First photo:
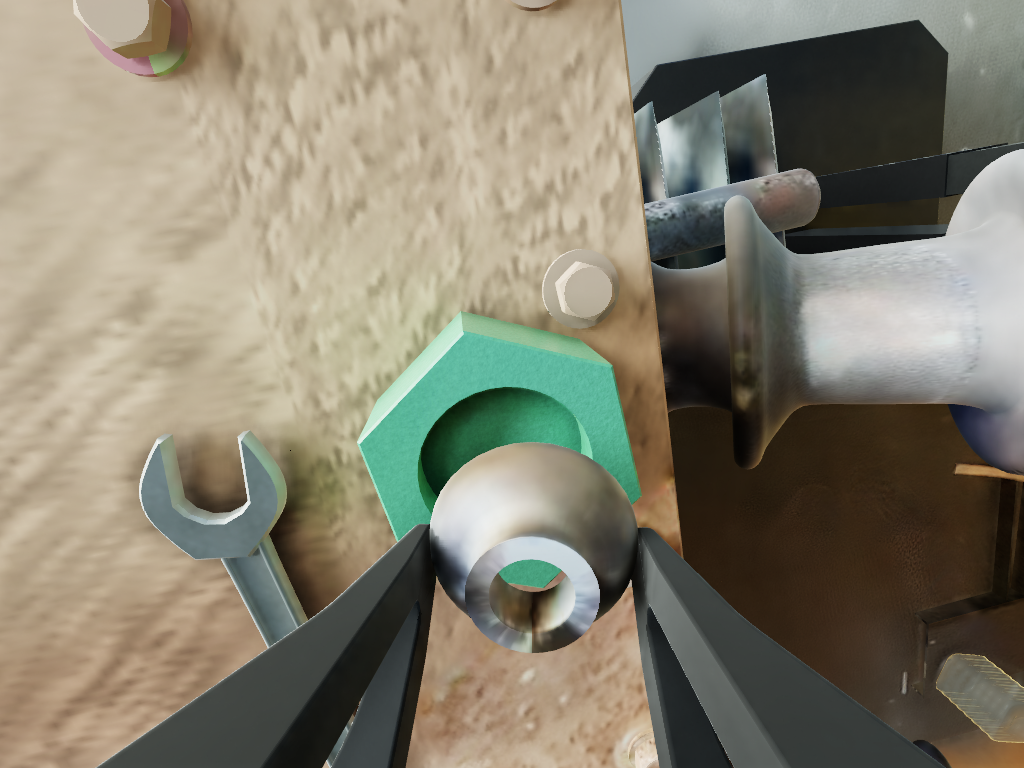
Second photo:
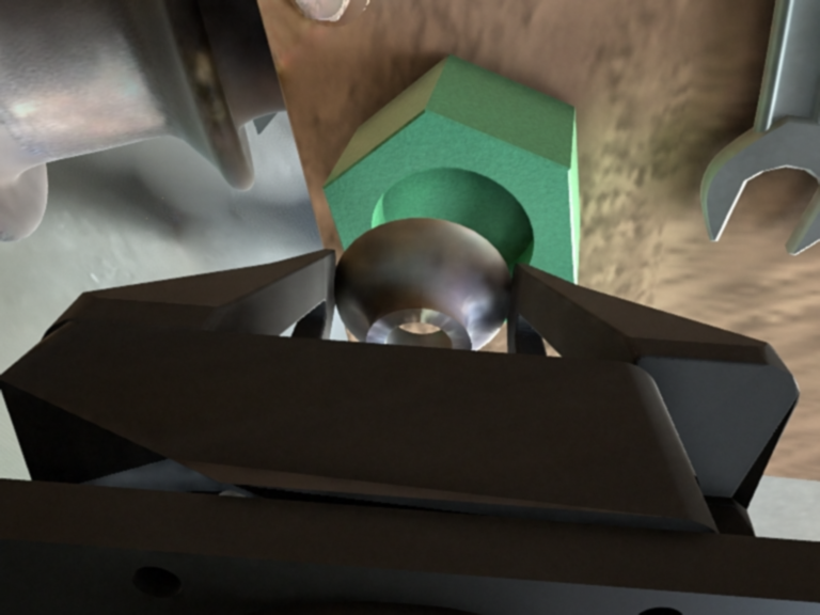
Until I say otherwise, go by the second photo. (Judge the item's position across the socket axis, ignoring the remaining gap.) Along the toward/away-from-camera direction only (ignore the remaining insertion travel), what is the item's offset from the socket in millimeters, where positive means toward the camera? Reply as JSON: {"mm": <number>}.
{"mm": 2.5}
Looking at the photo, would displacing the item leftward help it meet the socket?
No
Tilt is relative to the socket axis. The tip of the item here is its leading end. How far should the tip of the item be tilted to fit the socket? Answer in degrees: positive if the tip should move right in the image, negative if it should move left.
+9°
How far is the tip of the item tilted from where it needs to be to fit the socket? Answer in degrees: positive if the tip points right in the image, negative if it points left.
-9°
